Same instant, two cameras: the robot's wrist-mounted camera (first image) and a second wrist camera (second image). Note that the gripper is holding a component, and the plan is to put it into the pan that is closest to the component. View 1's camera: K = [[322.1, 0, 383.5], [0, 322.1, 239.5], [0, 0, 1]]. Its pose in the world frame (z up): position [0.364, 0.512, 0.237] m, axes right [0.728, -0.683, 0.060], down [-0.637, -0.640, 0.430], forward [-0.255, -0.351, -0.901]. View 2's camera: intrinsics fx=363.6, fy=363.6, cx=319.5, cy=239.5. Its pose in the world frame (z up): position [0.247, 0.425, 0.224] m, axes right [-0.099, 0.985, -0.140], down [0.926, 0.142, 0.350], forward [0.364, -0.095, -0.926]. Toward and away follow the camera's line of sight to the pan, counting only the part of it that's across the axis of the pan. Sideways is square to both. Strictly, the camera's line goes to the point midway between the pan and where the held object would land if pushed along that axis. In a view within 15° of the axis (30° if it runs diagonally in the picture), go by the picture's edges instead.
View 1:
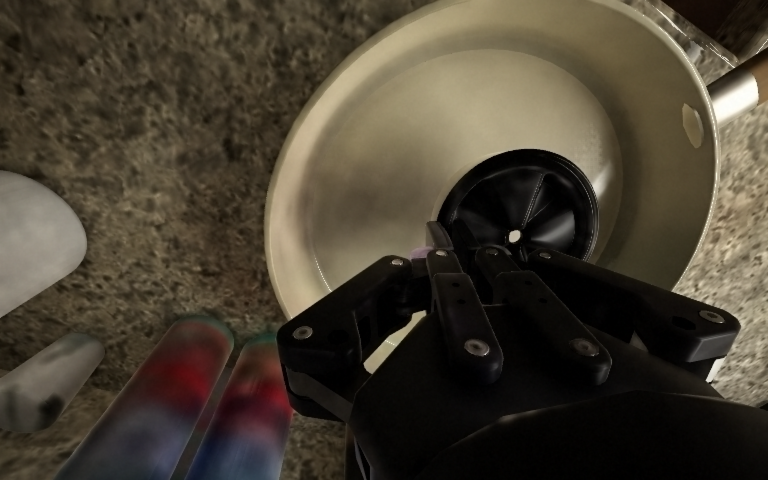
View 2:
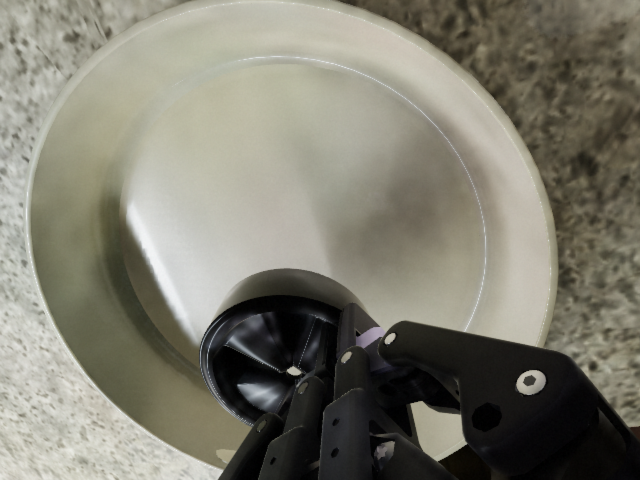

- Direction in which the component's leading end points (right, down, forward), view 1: [-0.03, -0.36, 0.93]
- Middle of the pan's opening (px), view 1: [491, 257]
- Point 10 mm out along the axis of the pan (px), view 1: [496, 265]
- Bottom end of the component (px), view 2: [295, 337]
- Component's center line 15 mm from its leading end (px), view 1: [509, 234]
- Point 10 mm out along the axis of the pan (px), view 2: [262, 312]
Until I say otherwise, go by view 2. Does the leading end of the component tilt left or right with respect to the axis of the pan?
Left
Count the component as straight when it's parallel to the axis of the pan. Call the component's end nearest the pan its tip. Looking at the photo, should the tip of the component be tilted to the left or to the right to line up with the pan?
To the right.
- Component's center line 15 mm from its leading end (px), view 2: [291, 355]
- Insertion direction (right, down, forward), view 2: [0.14, -0.35, 0.93]
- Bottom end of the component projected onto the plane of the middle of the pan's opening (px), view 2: [296, 333]
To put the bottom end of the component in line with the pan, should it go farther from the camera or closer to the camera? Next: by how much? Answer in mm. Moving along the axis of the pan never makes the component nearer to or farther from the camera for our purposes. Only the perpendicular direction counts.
11.3 mm closer
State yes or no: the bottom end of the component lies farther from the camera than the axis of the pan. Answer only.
Yes
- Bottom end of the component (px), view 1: [499, 225]
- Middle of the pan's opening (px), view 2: [268, 302]
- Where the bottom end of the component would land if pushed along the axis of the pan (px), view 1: [497, 223]
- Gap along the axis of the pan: 3.5 mm
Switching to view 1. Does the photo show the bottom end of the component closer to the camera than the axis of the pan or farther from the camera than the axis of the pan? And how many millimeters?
17.4 mm closer
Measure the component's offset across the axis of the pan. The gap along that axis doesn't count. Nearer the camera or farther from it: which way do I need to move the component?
Farther from it.
